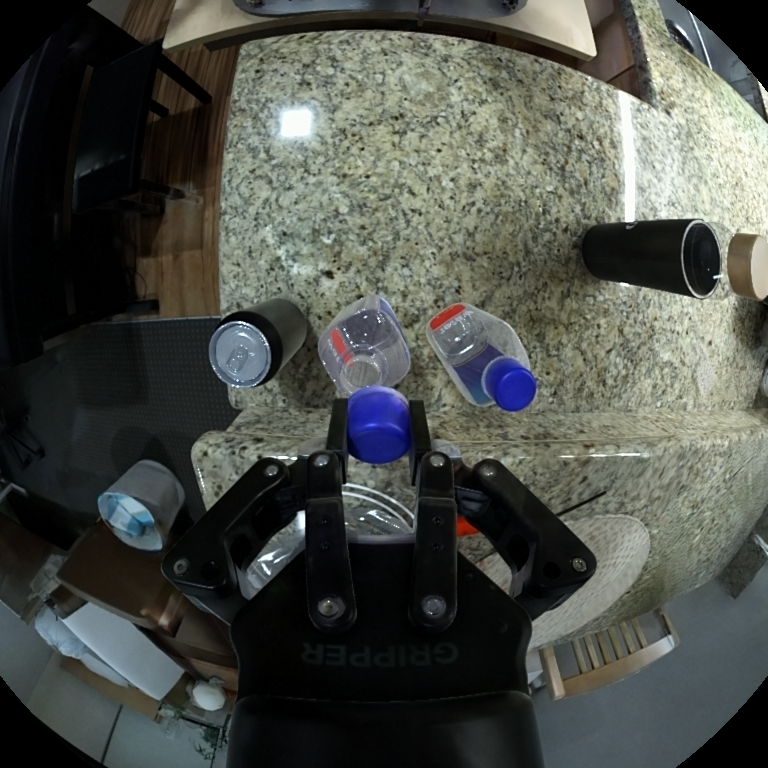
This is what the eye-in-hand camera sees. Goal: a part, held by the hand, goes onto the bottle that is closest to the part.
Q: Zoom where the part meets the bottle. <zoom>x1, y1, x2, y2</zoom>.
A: <zoom>320, 340, 450, 470</zoom>
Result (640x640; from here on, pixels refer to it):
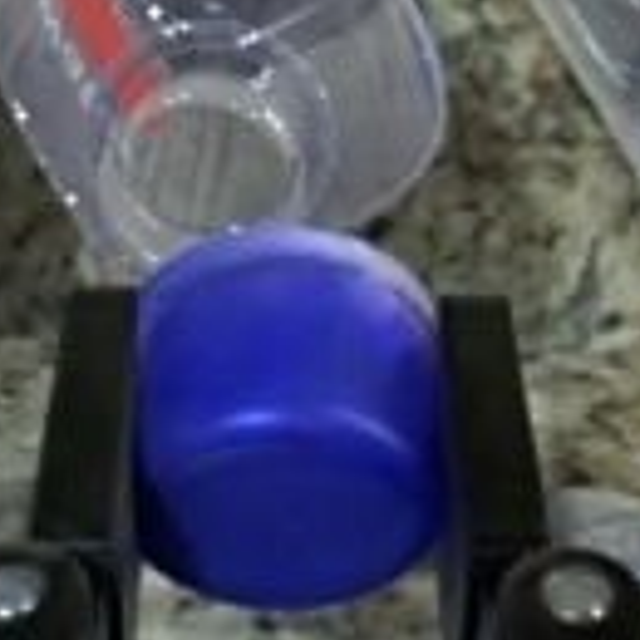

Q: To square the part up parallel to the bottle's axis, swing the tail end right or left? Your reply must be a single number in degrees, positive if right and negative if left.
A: -2

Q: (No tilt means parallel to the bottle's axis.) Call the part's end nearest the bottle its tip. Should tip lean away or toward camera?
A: away

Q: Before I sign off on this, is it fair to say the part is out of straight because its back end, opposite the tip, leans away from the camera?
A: Yes

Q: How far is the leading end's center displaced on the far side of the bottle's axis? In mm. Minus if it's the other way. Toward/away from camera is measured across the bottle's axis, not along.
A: +0.7
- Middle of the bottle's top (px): [201, 191]
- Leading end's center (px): [282, 339]
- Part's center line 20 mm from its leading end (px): [283, 501]
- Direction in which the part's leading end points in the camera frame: [-0.02, -0.67, 0.74]
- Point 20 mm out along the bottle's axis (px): [192, 253]
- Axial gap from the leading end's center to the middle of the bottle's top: 39.2 mm
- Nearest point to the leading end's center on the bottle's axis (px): [182, 325]
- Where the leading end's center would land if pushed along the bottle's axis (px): [282, 203]
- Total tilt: 22°
